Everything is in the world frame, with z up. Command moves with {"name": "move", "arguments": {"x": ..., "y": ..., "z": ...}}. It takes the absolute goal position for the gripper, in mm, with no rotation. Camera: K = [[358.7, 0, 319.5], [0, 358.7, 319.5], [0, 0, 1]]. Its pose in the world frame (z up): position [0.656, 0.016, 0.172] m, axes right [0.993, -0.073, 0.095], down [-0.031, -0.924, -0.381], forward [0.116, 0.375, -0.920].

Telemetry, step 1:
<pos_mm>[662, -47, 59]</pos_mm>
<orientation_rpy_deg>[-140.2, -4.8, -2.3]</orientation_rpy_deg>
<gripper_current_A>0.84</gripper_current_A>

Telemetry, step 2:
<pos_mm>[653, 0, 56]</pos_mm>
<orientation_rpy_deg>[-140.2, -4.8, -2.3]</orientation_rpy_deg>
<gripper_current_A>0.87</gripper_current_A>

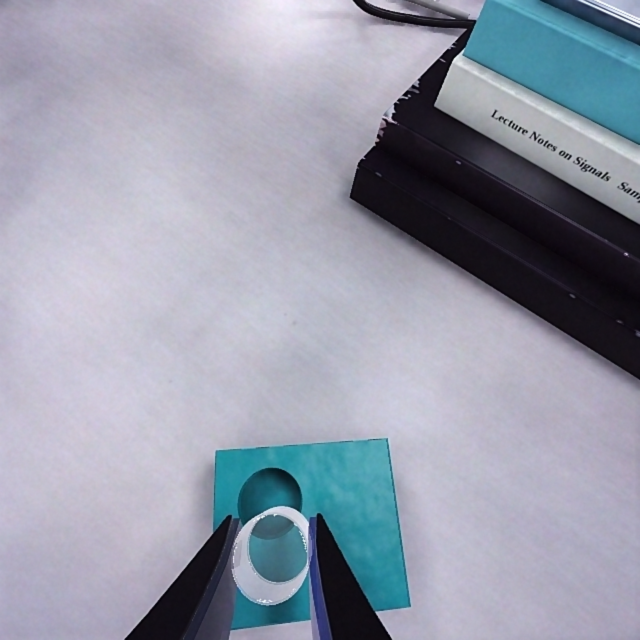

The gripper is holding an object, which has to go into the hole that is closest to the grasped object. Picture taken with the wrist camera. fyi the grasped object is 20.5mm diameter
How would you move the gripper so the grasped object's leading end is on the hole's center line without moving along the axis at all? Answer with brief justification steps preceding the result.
Now at [653, 0, 56]
Move by [-3, 11, 0]
x: 653 - 3 = 650
y: 0 + 11 = 11
z: 56 + 0 = 56
Final answer: {"name": "move", "arguments": {"x": 650, "y": 11, "z": 56}}
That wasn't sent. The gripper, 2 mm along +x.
{"name": "move", "arguments": {"x": 655, "y": 0, "z": 56}}
